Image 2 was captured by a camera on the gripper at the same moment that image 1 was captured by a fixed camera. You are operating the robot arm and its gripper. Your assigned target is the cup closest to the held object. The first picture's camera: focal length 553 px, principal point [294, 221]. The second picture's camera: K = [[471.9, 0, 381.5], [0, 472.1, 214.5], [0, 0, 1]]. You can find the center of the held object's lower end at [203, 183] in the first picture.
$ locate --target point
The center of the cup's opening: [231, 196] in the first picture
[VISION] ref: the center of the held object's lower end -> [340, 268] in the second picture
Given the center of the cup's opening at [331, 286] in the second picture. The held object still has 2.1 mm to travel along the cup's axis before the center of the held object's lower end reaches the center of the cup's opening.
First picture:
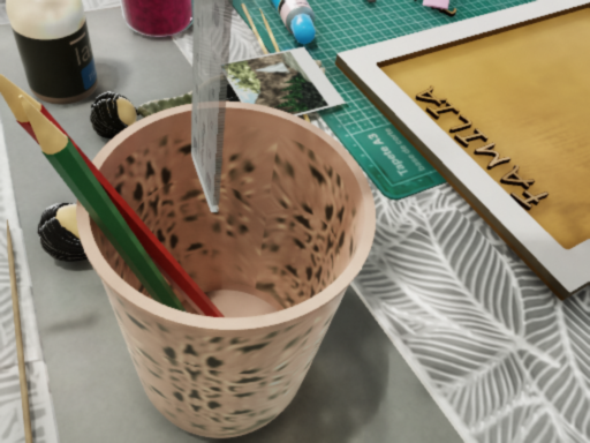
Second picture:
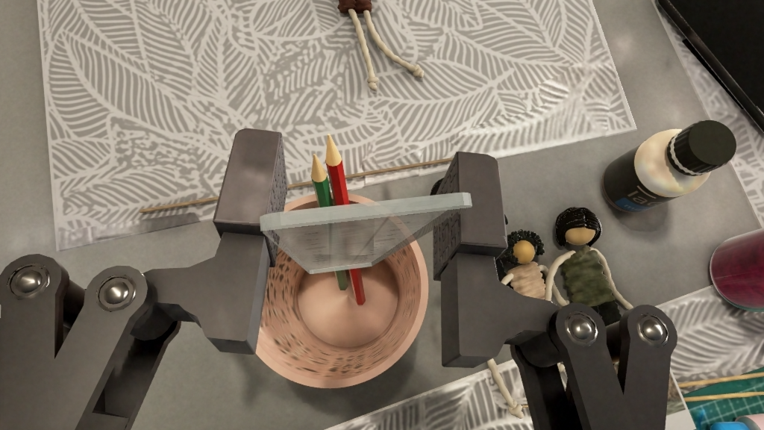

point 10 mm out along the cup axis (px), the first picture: [232, 175]
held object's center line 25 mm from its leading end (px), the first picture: [206, 117]
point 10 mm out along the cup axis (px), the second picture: [329, 284]
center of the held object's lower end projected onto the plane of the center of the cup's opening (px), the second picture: [341, 268]
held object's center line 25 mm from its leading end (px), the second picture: [342, 265]
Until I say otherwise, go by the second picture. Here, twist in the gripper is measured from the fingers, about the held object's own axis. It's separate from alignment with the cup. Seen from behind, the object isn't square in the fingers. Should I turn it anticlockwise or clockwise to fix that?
clockwise
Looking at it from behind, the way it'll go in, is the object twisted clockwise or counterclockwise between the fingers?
counterclockwise
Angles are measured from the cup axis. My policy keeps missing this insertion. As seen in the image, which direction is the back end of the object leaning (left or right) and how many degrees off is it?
Right, 6 degrees
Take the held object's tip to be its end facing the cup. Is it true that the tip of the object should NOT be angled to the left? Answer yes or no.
yes
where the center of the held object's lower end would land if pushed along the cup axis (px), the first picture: [204, 188]
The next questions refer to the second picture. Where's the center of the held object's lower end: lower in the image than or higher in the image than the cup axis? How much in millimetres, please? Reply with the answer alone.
8.2 mm higher
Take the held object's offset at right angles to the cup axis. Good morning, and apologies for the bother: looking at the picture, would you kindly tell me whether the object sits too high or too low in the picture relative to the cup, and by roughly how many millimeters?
Too high, by 8.2 mm
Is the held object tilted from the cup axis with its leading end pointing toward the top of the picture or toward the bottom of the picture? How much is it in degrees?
3° up
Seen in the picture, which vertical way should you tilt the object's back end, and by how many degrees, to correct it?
Up, 3°
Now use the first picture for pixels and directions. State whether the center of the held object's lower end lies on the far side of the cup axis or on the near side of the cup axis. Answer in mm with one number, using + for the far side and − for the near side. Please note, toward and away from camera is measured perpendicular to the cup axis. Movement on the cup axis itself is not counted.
3.4
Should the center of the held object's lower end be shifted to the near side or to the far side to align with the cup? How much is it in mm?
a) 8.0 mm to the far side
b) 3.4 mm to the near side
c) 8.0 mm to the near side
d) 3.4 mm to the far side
b
